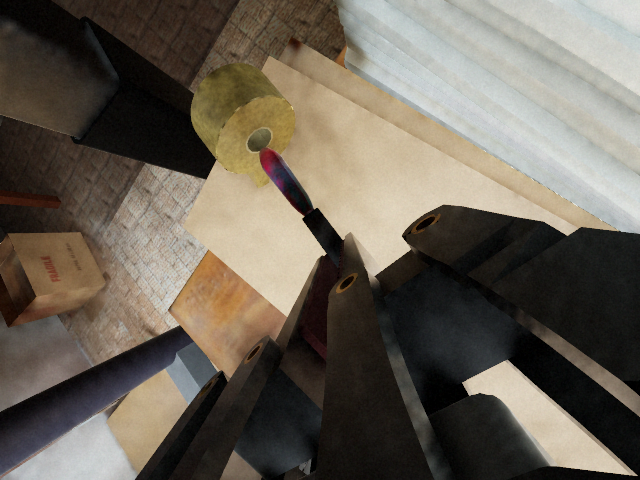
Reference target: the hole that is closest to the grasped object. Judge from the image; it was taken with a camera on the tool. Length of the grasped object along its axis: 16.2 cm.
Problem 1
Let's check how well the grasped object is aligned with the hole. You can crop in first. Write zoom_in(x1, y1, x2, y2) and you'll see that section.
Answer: zoom_in(200, 110, 320, 230)
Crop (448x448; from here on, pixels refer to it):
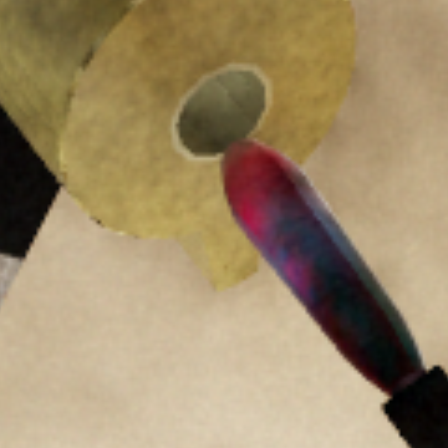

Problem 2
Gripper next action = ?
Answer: Tilt the grasped object's back end 10° further from the camera, pivoting on its leading end. Move the grasped object 2.6 mm to the right and 1.9 mm nearer to the camera. Then slide it straight in.

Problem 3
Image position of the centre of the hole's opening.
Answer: [222, 115]

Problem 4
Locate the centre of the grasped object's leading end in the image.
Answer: [242, 159]

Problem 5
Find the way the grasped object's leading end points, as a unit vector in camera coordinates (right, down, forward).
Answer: [-0.56, -0.77, 0.30]

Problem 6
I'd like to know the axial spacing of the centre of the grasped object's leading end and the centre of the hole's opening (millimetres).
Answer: 8.6

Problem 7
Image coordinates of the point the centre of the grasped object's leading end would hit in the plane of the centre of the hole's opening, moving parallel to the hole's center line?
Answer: [217, 128]
